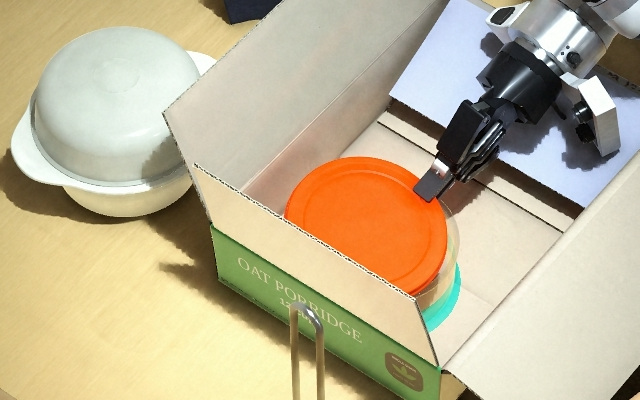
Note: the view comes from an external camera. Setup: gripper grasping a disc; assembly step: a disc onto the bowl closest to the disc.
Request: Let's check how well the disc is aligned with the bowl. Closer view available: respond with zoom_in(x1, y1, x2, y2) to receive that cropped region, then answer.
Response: zoom_in(200, 100, 500, 400)
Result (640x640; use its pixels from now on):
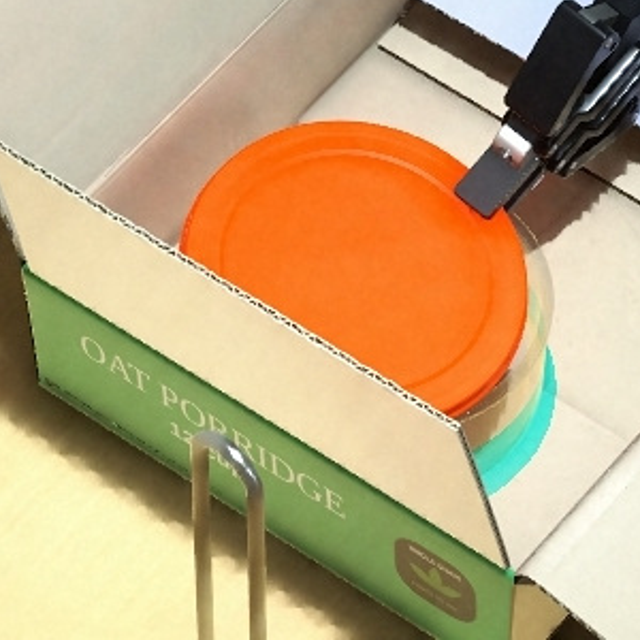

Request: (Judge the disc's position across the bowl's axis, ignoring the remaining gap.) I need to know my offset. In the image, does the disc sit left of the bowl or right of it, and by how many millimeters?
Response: Left of it, 16.4 mm

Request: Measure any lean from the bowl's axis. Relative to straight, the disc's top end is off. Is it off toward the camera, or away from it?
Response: toward

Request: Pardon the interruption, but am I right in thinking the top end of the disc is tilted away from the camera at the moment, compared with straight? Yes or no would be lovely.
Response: No

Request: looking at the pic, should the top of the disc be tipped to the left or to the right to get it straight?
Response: left

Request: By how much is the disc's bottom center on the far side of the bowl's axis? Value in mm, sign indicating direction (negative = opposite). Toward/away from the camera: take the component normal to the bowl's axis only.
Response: -6.0

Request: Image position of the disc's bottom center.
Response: [353, 279]

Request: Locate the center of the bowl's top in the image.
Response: [389, 294]

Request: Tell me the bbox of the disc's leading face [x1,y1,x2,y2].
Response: [178, 126, 527, 438]

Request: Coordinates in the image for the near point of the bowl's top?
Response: [390, 429]

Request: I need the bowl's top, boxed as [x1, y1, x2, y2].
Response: [226, 165, 553, 428]

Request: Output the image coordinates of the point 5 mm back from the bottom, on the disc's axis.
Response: [355, 274]

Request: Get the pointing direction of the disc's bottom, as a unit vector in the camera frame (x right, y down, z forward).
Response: [-0.16, 0.49, 0.86]

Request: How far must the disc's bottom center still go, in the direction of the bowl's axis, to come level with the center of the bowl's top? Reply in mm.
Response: 19.0 mm

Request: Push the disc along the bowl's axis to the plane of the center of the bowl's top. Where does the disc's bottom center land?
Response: [353, 304]

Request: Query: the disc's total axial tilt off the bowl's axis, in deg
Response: 12.5
